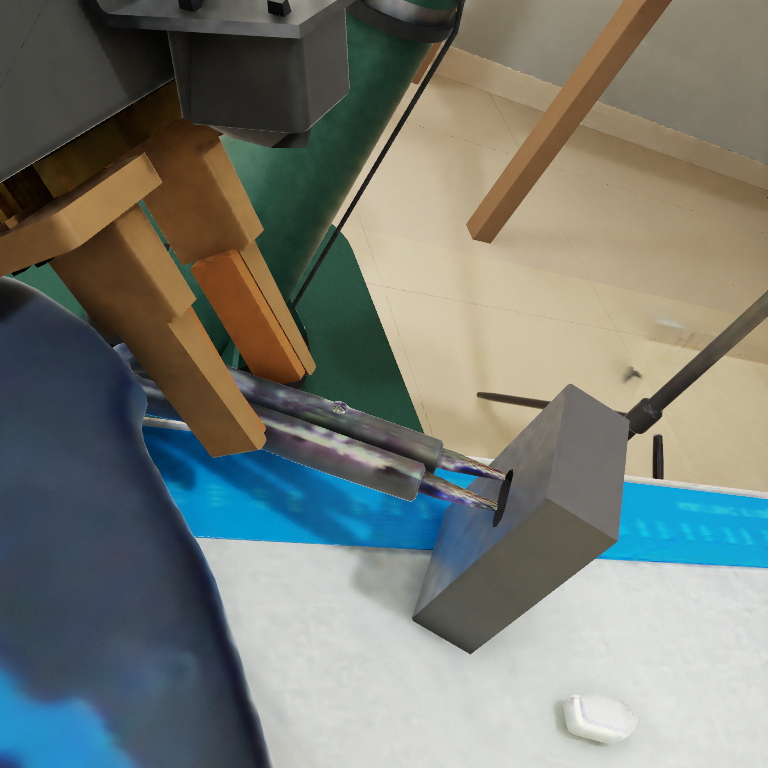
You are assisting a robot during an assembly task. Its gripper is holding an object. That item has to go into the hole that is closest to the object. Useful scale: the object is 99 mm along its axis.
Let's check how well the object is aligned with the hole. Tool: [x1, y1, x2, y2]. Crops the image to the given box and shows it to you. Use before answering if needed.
[220, 280, 550, 610]
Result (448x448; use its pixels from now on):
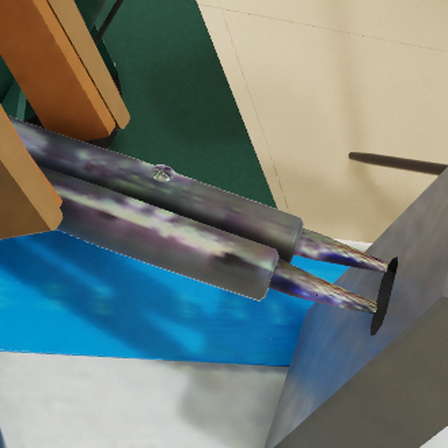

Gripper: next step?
Swing the object's back end 12.5° up in the image and 13.1° towards the camera, pivoting on its leading end. Then guide it straight in.
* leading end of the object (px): (382, 288)
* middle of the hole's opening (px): (383, 295)
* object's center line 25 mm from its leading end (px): (242, 240)
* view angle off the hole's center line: 73.3°
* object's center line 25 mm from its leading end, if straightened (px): (257, 211)
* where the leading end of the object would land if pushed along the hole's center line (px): (386, 290)
